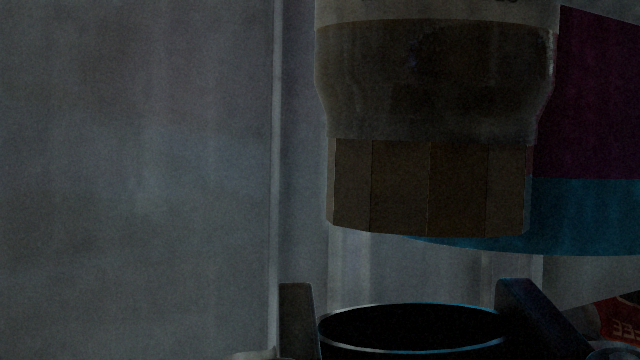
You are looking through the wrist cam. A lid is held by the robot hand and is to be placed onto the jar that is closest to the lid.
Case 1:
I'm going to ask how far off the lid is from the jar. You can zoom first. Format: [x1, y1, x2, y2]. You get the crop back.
[270, 40, 590, 360]
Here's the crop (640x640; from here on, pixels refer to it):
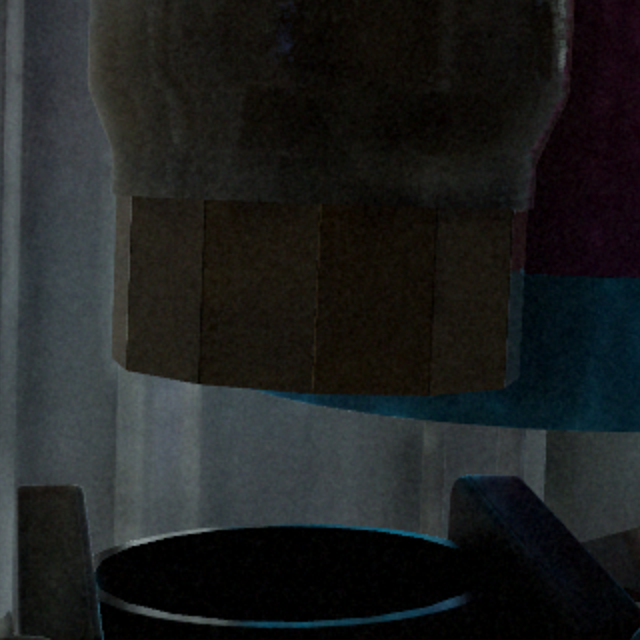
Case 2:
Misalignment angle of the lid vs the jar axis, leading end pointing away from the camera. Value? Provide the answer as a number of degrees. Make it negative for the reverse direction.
1
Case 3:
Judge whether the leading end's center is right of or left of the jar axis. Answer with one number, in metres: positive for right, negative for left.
-0.0019
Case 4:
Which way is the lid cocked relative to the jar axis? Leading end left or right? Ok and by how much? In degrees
4° left
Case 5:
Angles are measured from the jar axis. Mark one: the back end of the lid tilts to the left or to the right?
right
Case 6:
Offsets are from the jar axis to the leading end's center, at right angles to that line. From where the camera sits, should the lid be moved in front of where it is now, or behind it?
in front
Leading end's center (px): (285, 568)
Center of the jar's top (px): (313, 369)
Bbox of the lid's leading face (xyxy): [73, 522, 503, 628]
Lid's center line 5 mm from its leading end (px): (286, 616)
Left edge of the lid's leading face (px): (74, 569)
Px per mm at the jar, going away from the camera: 1.4
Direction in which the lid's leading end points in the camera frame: [-0.04, -1.00, -0.06]
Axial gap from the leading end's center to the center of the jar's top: 0.0221 m
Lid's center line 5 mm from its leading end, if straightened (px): (282, 616)
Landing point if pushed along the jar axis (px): (294, 354)
